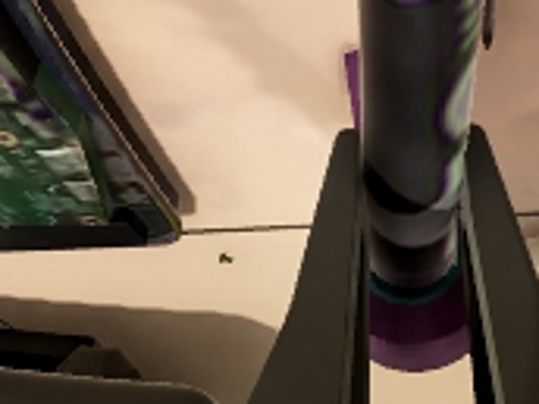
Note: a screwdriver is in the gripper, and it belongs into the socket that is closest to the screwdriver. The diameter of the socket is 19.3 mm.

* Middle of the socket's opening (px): (410, 255)
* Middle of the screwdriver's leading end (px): (410, 248)
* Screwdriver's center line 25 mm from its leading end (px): (412, 186)
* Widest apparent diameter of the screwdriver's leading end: 90 px
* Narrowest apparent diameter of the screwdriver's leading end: 80 px
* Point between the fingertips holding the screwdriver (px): (410, 138)
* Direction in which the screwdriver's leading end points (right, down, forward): [-0.05, 0.51, 0.86]
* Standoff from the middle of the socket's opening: 3.1 mm
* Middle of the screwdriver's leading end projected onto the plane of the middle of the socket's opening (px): (411, 255)

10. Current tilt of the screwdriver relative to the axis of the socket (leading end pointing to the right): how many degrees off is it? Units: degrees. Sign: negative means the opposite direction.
-4.1

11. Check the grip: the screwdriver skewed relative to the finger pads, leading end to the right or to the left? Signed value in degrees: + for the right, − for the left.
-2.3
